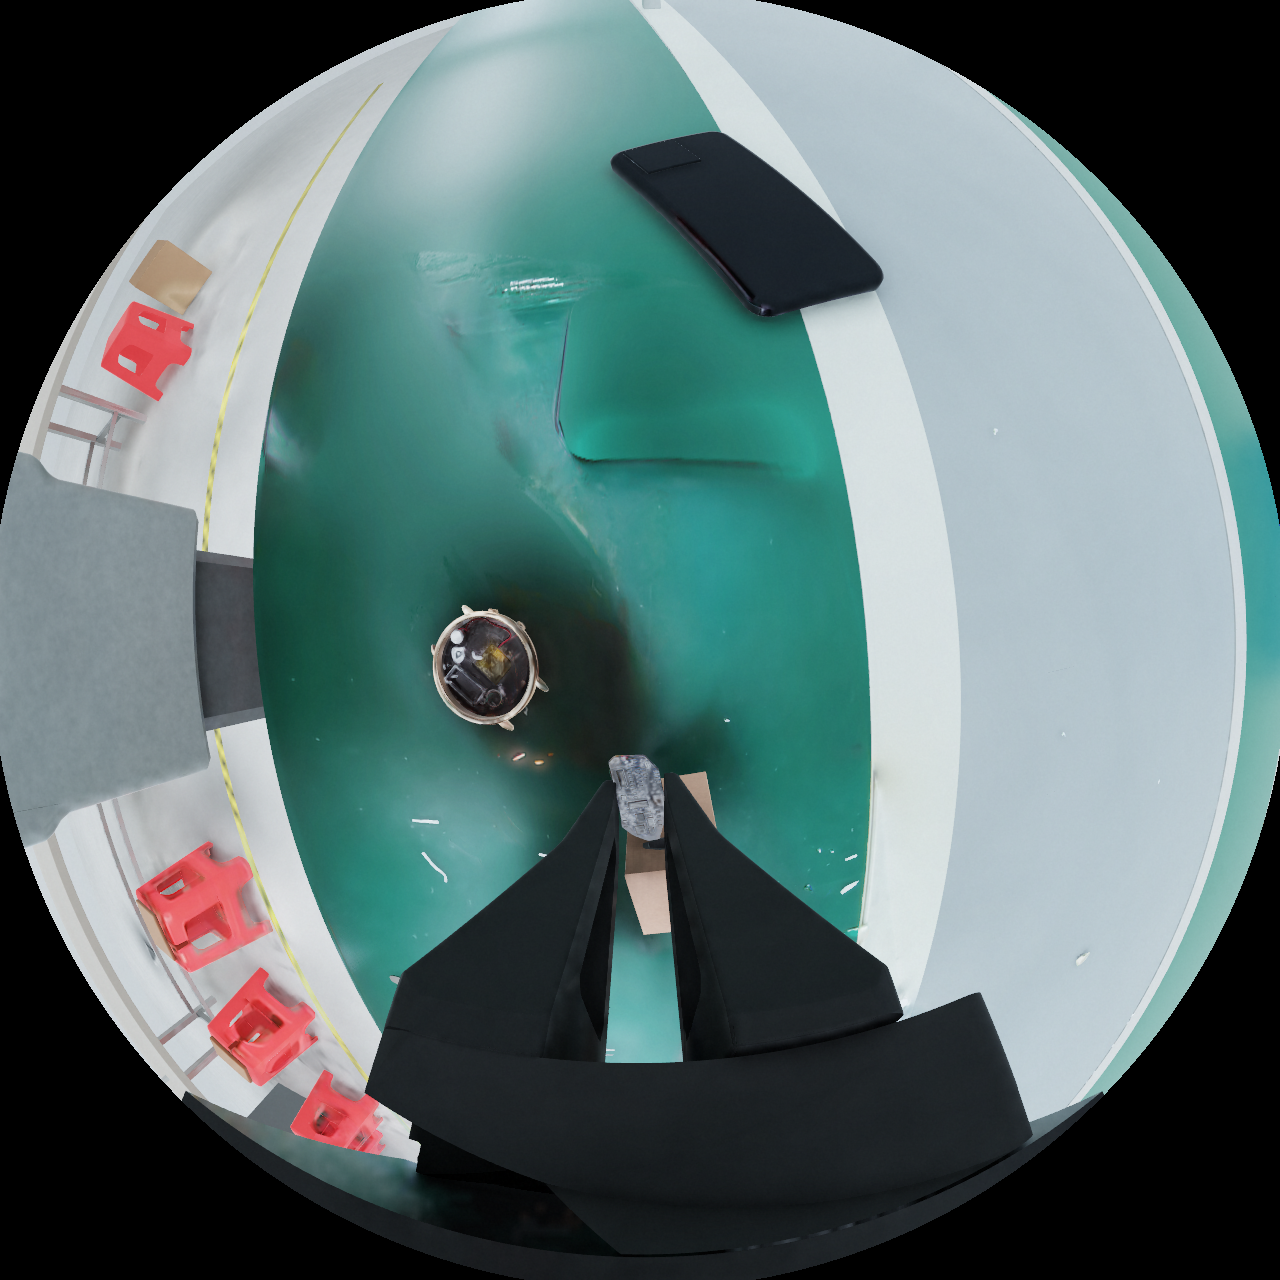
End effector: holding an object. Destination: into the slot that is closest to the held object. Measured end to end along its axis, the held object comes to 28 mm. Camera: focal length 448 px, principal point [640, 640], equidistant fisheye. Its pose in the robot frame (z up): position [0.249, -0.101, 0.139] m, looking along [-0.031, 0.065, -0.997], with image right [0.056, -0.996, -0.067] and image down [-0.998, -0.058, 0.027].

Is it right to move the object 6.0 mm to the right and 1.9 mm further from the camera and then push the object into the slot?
Yes. It's already straight, so go ahead.
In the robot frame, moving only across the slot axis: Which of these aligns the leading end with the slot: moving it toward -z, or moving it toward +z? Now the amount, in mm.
-z, 2.5 mm
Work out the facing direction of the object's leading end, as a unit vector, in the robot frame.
[-0.93, -0.24, -0.28]
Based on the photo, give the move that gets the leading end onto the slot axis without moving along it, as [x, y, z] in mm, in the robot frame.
[2.0, -5.4, -2.5]
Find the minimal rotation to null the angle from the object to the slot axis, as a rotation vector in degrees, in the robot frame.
[0, 0, -1]
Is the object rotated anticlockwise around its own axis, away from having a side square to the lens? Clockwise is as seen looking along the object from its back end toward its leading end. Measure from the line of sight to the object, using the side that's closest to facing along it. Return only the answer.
No
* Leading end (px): [651, 839]
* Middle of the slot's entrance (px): [674, 841]
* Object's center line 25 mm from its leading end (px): [631, 765]
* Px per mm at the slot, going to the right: 3.6
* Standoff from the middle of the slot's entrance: 4.5 mm
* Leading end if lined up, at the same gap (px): [672, 830]
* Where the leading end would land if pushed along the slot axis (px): [654, 851]
